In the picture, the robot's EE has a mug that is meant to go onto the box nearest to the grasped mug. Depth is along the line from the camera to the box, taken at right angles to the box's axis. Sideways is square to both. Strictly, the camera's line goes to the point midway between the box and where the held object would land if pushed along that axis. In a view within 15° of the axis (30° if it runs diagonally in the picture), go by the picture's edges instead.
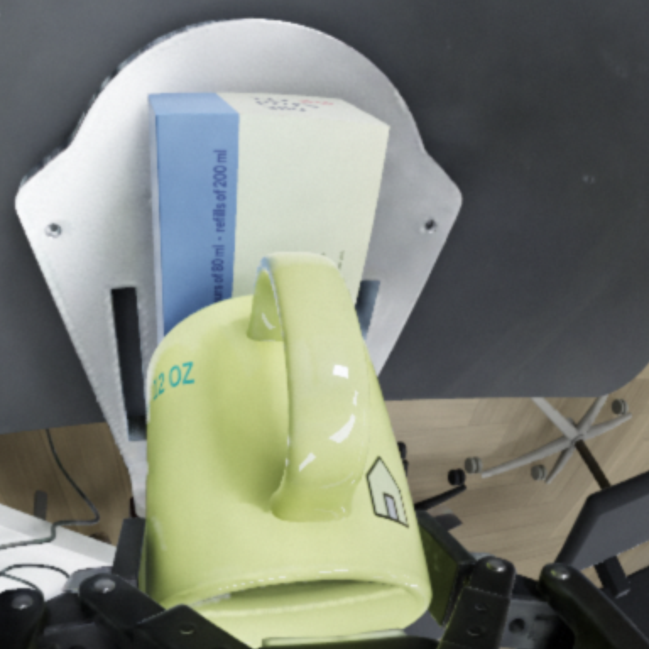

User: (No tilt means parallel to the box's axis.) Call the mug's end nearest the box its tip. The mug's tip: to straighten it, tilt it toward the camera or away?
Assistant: Away, by 4.4°.

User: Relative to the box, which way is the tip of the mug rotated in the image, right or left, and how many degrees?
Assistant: Right, 7.3 degrees

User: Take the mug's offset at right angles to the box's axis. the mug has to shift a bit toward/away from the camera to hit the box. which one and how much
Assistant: away, 4 mm
